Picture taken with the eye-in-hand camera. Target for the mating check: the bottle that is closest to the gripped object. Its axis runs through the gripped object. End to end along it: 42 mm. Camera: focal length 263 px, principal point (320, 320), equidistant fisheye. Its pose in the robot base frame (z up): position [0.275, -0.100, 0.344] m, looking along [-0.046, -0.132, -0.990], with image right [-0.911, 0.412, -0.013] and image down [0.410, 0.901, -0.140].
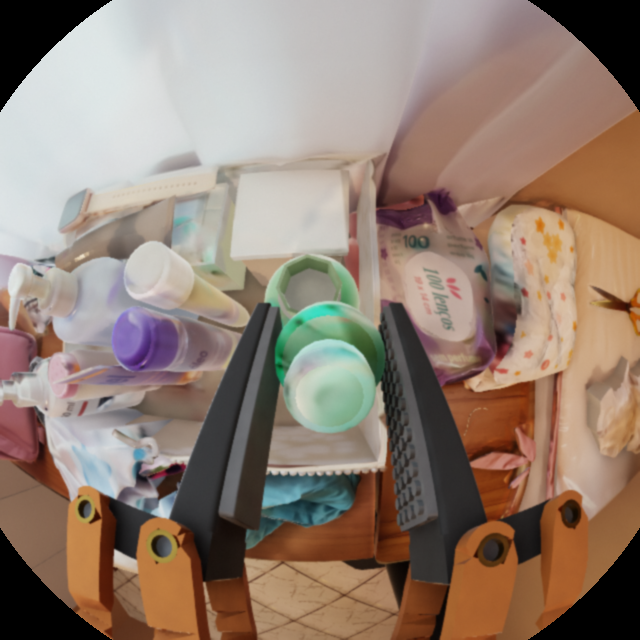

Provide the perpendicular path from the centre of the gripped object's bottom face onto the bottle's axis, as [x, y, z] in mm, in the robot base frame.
[-3.6, -28.0, 0.0]

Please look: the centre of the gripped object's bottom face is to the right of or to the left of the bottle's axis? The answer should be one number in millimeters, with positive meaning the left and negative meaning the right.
-8

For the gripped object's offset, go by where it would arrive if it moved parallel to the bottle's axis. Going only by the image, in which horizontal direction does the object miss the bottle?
Rightward

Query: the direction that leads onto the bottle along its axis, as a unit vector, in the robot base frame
[0.00, 0.00, -1.00]

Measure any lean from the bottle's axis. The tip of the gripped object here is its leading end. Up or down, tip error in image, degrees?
Up 15°

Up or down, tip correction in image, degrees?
Down 15°

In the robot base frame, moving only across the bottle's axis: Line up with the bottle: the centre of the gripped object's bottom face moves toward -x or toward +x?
-x

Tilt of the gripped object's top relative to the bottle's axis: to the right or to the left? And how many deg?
Left, 1°

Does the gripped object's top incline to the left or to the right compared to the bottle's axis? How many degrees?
Left, 1°

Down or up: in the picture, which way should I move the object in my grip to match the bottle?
up
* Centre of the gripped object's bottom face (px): (329, 348)
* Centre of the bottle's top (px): (309, 285)
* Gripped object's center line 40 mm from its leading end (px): (329, 393)
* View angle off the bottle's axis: 16°
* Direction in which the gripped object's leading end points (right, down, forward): [0.04, -0.13, 0.99]
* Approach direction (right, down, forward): [0.01, 0.14, 0.99]
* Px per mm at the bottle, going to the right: 2.4
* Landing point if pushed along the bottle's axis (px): (329, 349)
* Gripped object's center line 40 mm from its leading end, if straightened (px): (334, 342)
